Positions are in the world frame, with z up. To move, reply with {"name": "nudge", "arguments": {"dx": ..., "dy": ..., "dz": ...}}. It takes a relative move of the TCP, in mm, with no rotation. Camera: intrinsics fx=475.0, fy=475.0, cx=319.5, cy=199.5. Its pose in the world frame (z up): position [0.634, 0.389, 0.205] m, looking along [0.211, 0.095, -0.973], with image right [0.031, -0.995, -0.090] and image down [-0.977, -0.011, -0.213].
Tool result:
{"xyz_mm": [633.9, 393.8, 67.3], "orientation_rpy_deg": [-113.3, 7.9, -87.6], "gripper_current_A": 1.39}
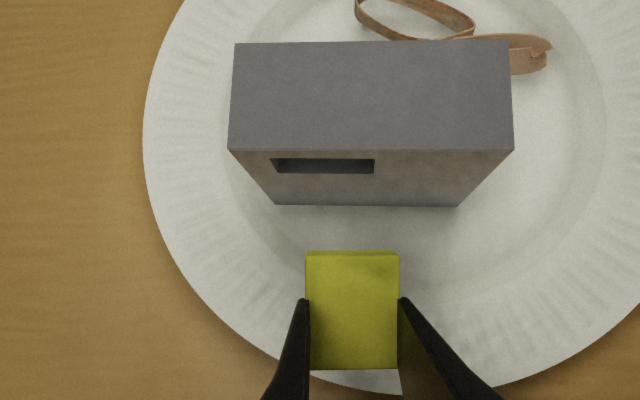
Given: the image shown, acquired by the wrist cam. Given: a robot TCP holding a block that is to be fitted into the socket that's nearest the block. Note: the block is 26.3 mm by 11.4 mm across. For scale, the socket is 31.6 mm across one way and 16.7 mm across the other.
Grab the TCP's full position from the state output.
[633.9, 393.8, 67.3]

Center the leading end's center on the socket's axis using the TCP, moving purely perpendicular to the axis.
{"name": "nudge", "arguments": {"dx": 0.0, "dy": 9.2, "dz": -6.2}}

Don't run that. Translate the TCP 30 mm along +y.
{"name": "nudge", "arguments": {"dx": 0.0, "dy": 30.0, "dz": 0.0}}
